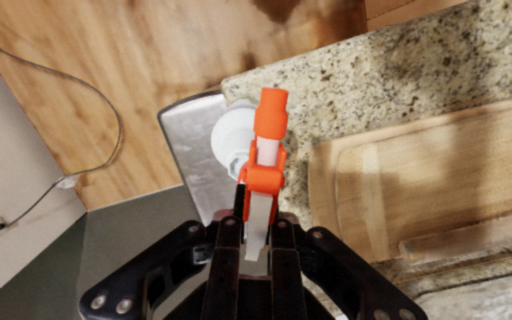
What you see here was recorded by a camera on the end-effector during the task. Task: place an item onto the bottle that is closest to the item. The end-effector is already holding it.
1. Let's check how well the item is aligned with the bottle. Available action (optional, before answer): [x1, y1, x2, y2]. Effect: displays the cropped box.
[170, 130, 300, 260]
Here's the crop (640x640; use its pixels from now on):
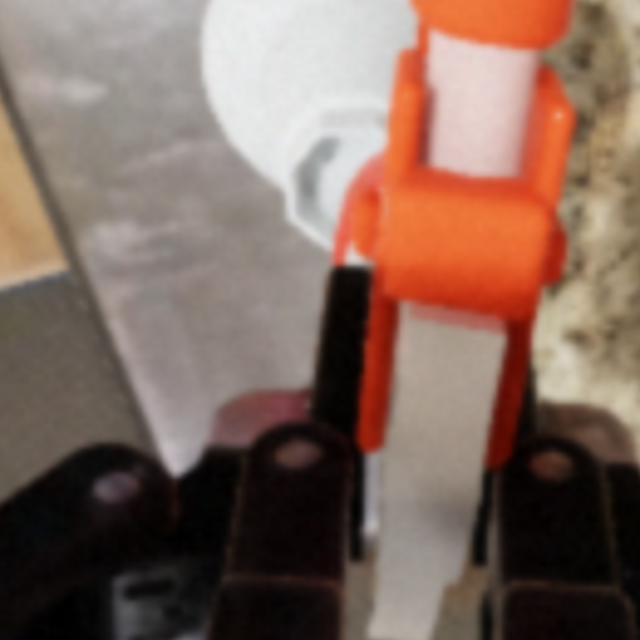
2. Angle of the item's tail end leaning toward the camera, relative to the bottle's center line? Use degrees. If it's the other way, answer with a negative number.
0
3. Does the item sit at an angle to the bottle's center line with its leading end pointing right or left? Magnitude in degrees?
right, 2°
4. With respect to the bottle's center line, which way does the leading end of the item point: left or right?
right
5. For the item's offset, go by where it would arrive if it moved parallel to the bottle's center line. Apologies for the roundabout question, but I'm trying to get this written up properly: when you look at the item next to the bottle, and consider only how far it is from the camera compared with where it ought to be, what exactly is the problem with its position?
It's too close to the camera
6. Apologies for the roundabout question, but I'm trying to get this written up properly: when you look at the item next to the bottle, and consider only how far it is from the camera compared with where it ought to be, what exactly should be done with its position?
Move it farther from the camera
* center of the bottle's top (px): [352, 190]
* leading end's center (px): [433, 224]
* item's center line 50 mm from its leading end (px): [428, 378]
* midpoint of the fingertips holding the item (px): [427, 324]
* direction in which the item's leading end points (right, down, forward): [0.02, -0.36, 0.93]
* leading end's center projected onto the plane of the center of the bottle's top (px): [430, 177]
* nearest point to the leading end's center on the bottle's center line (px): [348, 238]
